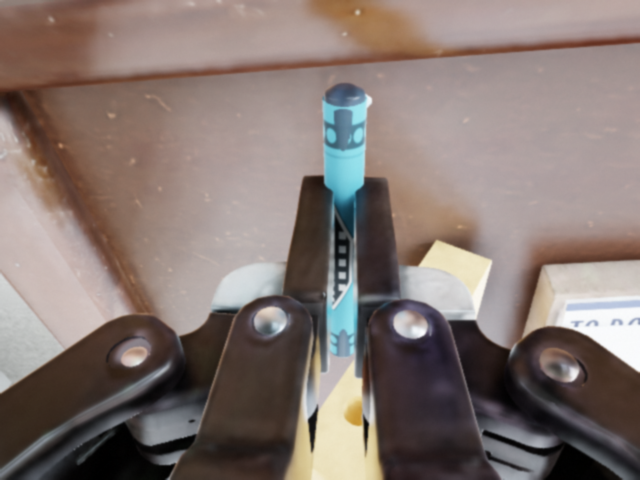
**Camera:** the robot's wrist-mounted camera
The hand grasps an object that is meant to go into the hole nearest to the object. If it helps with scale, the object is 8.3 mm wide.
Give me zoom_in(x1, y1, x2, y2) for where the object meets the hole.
zoom_in(220, 230, 420, 430)
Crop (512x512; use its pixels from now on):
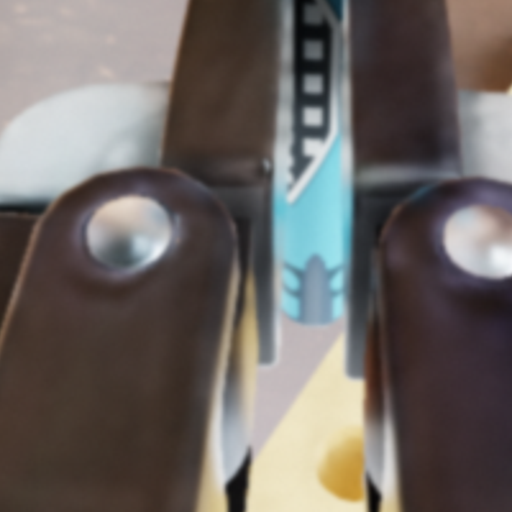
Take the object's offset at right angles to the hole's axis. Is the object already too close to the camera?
No
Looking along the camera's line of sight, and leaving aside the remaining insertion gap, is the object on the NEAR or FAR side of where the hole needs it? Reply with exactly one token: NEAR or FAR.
FAR
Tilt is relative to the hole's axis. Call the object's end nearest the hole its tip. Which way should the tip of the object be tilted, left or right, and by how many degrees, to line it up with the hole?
Right, 2 degrees
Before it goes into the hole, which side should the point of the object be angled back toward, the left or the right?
It should be angled back toward the right.
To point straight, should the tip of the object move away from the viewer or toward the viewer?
away
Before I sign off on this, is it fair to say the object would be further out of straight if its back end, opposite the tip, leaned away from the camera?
Yes
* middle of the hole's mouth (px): (354, 462)
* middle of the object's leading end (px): (314, 307)
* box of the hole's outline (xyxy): [314, 425, 394, 501]
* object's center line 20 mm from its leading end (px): (315, 182)
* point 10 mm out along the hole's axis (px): (354, 422)
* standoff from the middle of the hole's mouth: 29.3 mm
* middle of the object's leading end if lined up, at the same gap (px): (354, 333)
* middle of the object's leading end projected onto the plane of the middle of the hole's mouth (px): (319, 437)
